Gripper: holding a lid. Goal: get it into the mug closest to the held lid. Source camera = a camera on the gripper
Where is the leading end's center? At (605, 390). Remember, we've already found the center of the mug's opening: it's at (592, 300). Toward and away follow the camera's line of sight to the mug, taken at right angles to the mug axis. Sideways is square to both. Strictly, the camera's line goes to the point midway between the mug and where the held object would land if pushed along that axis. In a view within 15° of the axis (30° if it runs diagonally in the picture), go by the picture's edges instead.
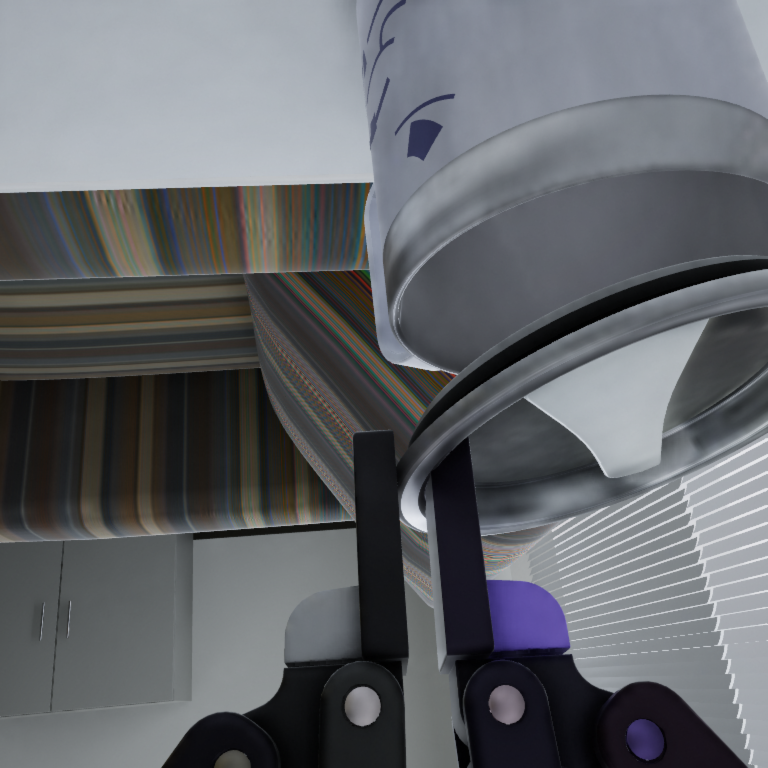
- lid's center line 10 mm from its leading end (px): (627, 435)
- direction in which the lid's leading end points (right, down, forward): [-0.28, -0.84, 0.46]
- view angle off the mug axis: 64°
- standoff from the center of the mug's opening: 25 mm
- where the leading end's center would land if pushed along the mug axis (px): (580, 280)
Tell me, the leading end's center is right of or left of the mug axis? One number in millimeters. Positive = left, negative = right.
1
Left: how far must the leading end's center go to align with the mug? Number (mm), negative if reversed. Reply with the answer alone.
-1
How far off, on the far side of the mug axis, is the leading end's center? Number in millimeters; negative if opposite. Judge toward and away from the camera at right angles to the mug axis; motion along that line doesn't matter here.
-10
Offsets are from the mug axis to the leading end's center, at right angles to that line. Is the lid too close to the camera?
Yes.
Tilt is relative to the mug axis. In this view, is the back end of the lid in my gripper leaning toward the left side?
No
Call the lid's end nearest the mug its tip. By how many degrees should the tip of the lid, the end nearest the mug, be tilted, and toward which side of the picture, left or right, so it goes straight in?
12° to the right
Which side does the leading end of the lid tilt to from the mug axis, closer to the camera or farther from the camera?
farther
